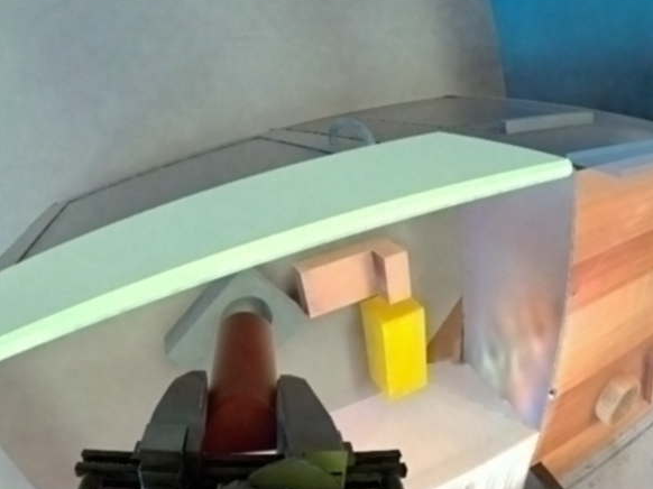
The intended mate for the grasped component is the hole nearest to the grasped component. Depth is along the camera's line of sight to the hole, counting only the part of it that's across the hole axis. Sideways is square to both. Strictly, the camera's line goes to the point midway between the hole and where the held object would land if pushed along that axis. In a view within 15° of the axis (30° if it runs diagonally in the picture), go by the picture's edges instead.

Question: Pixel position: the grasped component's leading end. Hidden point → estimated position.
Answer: (244, 336)
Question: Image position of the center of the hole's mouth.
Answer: (246, 320)
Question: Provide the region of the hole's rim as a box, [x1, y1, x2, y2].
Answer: [219, 296, 272, 344]
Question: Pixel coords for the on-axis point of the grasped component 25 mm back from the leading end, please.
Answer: (244, 366)
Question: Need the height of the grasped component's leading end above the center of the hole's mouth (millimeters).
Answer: 24.4
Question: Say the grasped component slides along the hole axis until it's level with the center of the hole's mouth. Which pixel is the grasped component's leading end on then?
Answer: (234, 314)
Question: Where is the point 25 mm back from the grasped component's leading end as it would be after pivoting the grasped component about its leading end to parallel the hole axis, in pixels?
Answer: (257, 365)
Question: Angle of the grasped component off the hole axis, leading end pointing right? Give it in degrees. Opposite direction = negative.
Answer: 12
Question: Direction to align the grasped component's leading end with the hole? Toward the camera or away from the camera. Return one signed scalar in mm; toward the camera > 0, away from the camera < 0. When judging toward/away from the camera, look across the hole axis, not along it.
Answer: -6.5
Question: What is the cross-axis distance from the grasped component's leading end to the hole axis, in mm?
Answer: 7.5
